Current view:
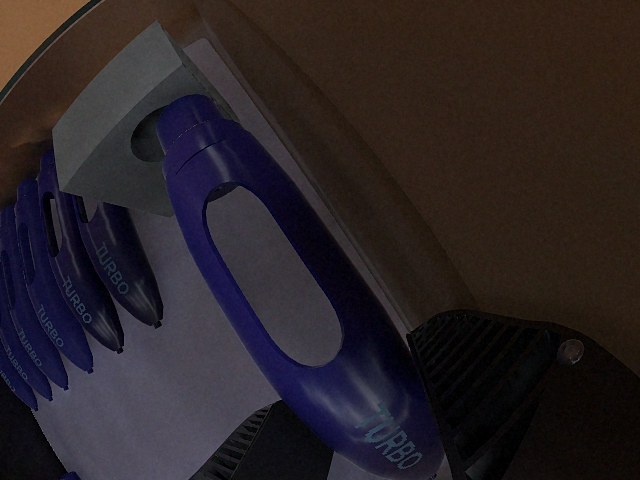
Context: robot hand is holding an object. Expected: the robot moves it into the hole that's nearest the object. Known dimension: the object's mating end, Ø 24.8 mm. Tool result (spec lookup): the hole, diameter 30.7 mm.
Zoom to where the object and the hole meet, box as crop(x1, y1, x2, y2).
crop(40, 0, 420, 380)
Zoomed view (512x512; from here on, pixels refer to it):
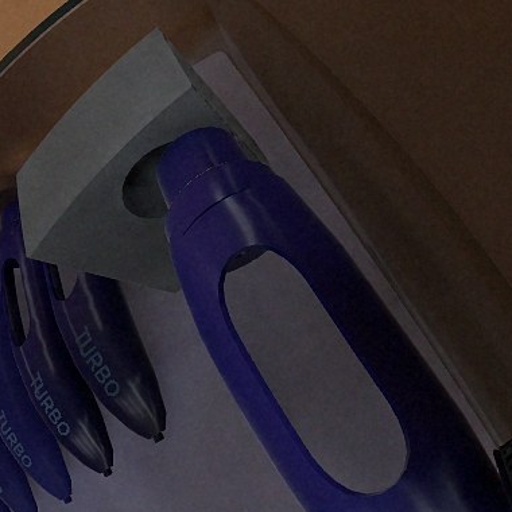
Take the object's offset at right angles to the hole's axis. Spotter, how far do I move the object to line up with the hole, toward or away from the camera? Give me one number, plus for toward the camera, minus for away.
-6 mm
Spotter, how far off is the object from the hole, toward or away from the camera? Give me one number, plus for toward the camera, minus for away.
+6 mm
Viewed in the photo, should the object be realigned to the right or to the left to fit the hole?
Left
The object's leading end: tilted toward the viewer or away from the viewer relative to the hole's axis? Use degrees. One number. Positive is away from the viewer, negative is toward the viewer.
1.1
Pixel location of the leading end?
(196, 160)
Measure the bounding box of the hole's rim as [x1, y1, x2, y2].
[121, 139, 218, 218]
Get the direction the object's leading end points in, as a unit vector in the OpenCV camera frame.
[-0.56, -0.81, 0.15]
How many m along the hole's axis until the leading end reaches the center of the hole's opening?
0.003 m
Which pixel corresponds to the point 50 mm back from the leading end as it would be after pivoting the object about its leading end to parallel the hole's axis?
(280, 306)
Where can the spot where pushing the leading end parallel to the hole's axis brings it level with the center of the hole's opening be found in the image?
(193, 154)
